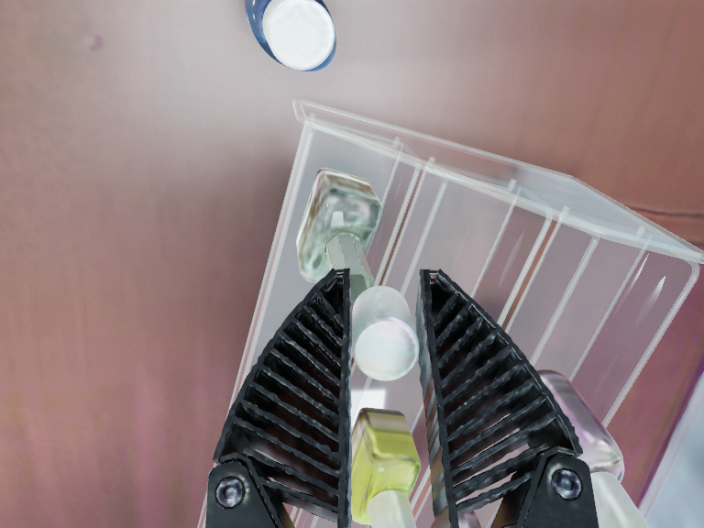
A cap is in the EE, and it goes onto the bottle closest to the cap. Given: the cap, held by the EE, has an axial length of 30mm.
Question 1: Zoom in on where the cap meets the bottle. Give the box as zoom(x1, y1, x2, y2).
zoom(290, 220, 470, 400)
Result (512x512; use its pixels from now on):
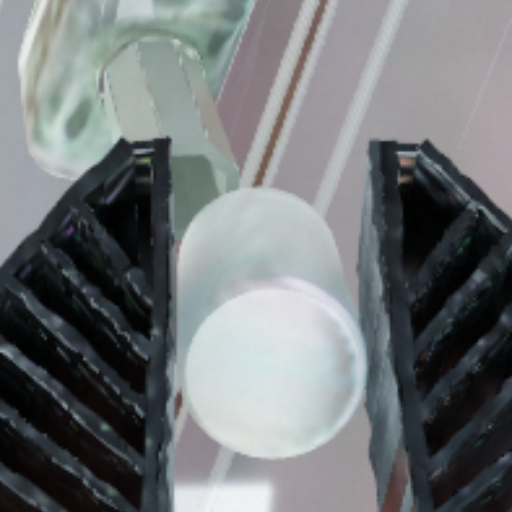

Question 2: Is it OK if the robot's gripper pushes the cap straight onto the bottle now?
No. Tilt the cap's rear end 4° right and 16° farther from the camera, pivoting on its leading end. Shift the cap 4.8 mm left and 6.0 mm closer to the camera. Then slide it straight on.

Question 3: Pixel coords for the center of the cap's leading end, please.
(258, 265)

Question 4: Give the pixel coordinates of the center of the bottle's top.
(184, 192)

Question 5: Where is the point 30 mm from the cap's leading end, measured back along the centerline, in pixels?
(273, 373)

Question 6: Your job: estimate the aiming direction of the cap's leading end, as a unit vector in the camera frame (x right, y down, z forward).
[0.01, -0.21, 0.98]

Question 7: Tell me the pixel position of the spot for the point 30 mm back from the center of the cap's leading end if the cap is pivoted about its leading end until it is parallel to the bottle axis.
(325, 450)

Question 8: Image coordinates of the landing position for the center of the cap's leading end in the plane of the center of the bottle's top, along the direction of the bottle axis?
(243, 224)
